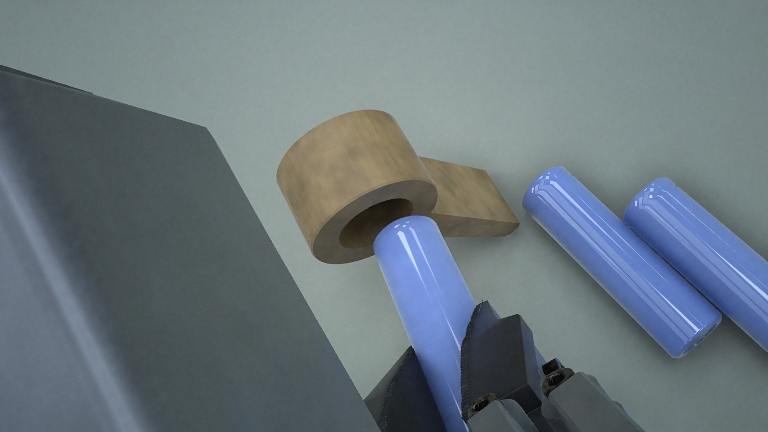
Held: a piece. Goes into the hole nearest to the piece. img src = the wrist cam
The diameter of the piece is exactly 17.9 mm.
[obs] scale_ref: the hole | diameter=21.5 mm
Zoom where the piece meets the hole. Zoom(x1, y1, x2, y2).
zoom(250, 90, 540, 380)
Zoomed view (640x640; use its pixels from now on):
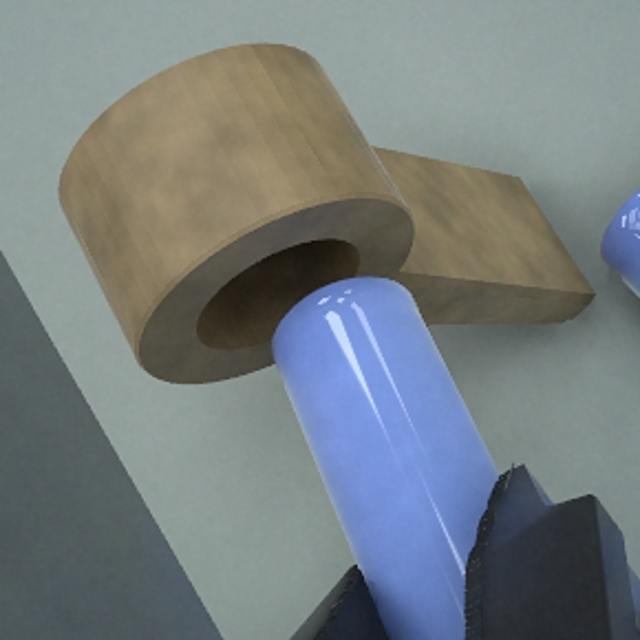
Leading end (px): [340, 324]
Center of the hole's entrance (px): [279, 295]
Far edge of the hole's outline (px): [297, 327]
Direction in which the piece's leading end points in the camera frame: [-0.31, -0.72, 0.62]
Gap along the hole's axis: 5.7 mm
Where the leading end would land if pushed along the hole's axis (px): [319, 285]
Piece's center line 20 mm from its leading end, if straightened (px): [420, 465]
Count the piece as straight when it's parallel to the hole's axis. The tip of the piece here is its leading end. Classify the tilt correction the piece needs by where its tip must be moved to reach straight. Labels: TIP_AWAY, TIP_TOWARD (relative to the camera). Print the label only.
TIP_TOWARD
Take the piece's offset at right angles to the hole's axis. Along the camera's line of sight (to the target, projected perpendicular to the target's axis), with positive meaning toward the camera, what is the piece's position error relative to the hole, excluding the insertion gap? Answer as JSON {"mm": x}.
{"mm": -3.0}
